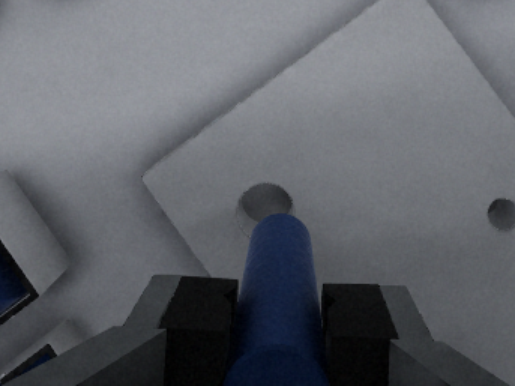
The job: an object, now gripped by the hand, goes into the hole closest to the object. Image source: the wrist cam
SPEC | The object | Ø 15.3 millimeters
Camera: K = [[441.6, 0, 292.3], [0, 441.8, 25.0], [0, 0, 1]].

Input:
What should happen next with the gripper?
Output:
Shift the object 4.6 mm left and 1.7 mm farther from the camera. Then guide it straight in.
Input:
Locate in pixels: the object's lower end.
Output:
(280, 244)
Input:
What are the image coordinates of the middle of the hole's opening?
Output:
(265, 212)
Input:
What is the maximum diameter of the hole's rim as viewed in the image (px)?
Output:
59
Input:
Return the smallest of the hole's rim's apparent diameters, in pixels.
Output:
57
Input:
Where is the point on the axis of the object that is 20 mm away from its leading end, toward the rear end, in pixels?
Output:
(279, 288)
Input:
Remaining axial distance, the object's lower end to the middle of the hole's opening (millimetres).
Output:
24.8 mm
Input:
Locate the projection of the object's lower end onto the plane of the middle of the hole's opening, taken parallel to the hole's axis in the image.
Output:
(280, 208)
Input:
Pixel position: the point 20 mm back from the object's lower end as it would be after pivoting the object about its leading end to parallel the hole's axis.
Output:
(279, 287)
